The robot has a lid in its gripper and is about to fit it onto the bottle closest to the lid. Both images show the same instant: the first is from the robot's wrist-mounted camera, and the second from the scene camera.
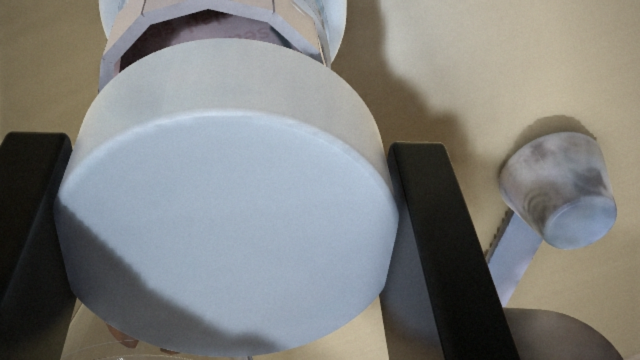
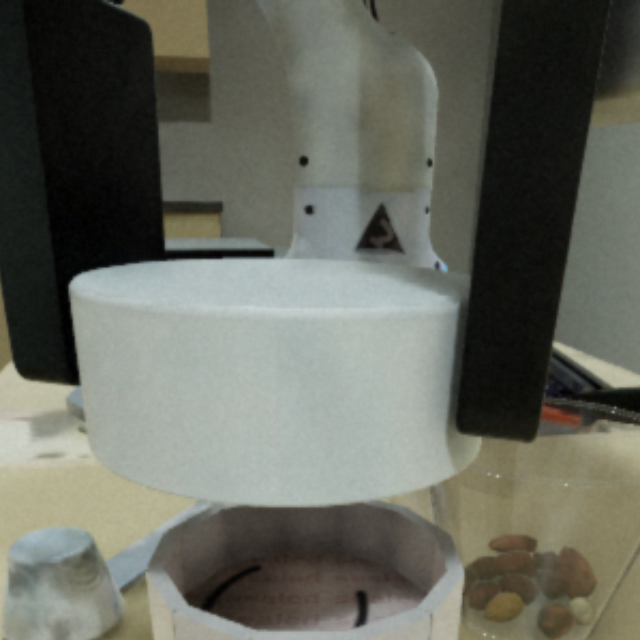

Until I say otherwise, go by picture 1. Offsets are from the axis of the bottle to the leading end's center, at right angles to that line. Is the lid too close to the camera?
No.
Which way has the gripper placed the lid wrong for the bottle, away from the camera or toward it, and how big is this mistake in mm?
Away from the camera, 2 mm.
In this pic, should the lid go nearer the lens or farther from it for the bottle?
Nearer
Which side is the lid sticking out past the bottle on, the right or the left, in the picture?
right
